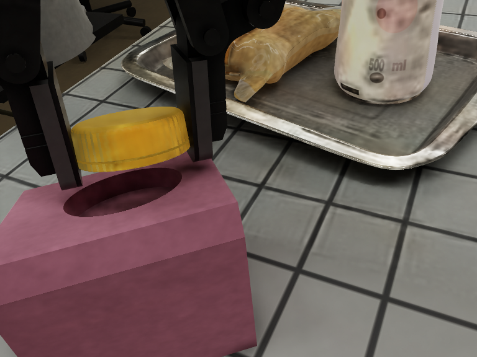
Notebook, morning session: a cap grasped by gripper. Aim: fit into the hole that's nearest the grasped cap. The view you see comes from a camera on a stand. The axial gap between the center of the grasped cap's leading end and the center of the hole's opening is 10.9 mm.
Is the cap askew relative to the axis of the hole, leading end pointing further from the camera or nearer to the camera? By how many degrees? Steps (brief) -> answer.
If it were straight, the cap would be seen about 76° from end-on
It's seen about 78° from end-on
Its tail end leans 78 - 76 = 2° further from the camera, so its leading end points nearer to the camera
Answer: Nearer, 2°
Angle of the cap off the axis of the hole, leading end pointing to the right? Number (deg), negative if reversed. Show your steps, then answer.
Leading end at [135, 154]
10 mm back along its center line: [129, 127]
If it were straight, that would be at [127, 128]
The difference has a component of 2.0 px to the right
At about 2.93 px/mm, that's 2.0 / 2.93 = 0.7 mm
Its tail end leans asin(0.7 / 10) = 4° that way, so its leading end points to the left
Answer: -4
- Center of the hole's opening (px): [123, 189]
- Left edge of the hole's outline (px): [63, 206]
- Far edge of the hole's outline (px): [120, 173]
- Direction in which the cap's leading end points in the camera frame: [0.13, 0.94, 0.30]
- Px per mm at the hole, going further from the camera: 0.9
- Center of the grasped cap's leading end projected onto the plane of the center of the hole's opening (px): [143, 182]
